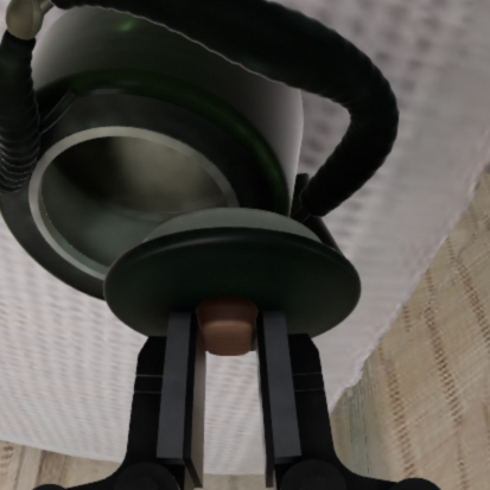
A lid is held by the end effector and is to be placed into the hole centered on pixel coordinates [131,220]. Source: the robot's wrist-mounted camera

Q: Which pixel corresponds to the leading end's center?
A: (232, 261)
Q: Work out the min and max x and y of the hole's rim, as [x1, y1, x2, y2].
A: [38, 137, 231, 283]
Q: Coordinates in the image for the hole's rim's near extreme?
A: (137, 137)
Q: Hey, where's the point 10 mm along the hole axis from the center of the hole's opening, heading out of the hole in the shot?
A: (124, 247)
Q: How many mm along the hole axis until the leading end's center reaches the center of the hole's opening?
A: 11.5 mm
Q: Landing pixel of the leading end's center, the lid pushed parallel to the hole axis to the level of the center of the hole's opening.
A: (233, 229)
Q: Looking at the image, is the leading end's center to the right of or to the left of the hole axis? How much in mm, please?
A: 27.5 mm right
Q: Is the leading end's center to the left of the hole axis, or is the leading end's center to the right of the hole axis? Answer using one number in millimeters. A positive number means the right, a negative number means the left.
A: 27.5
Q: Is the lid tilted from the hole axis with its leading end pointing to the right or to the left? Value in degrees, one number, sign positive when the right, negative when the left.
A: -4
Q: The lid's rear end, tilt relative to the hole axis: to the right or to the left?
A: Right
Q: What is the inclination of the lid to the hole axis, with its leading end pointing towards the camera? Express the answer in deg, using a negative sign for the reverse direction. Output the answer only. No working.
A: 10
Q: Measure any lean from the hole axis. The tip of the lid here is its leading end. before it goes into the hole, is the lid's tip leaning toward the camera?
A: yes
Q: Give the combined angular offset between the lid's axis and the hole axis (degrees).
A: 11
